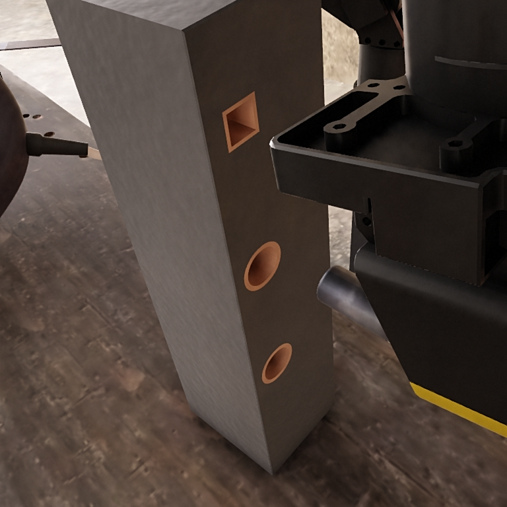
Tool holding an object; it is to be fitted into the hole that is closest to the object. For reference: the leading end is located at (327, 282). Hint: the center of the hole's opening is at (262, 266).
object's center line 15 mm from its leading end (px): (365, 302)
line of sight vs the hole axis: 58.9 degrees
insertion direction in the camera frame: [-0.74, -0.40, 0.54]
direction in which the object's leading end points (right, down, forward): [-0.75, -0.42, 0.52]
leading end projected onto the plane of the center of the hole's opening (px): (273, 253)
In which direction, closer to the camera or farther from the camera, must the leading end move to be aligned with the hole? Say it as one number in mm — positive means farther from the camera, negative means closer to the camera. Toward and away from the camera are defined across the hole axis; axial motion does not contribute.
-1.8
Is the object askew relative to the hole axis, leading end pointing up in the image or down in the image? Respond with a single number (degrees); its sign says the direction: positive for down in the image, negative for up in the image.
-0.3
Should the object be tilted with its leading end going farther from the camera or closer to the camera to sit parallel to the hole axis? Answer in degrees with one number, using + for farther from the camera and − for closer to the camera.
1.3
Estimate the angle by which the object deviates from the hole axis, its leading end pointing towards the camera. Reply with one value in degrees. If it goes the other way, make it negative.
1.3
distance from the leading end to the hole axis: 6.2 mm
